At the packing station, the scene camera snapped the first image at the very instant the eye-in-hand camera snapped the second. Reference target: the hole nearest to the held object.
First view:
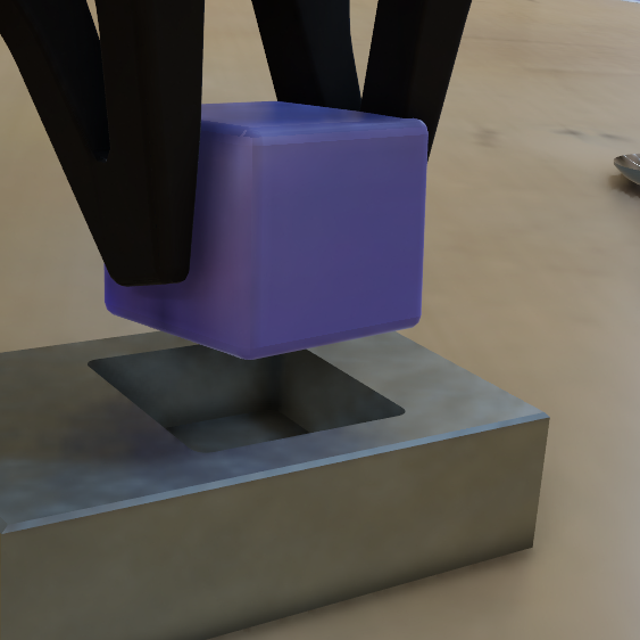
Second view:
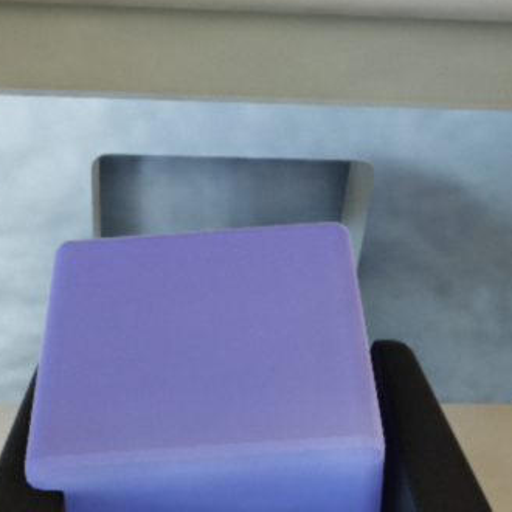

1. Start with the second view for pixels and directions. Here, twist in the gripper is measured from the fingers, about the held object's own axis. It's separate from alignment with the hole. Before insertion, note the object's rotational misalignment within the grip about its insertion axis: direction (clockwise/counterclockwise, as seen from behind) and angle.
Counterclockwise, 7.5°

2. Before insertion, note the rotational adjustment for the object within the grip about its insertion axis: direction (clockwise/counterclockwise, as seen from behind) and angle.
Clockwise, 7.5°

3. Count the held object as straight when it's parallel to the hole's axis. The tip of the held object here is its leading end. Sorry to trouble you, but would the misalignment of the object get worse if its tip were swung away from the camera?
No

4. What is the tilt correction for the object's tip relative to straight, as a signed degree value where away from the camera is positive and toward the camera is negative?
+6.0°

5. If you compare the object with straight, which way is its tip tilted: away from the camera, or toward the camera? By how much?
Toward the camera, 6.0 degrees

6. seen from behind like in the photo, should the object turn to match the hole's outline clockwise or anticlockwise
clockwise

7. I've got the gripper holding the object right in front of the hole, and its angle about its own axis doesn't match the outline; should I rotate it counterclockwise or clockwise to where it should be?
Rotate it 7.8° clockwise.

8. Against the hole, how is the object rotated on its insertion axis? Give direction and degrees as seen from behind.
Anticlockwise 7.8°

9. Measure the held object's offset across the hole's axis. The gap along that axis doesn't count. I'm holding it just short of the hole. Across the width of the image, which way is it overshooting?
To the left.

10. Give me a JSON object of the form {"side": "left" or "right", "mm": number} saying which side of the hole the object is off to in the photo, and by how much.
{"side": "left", "mm": 2}
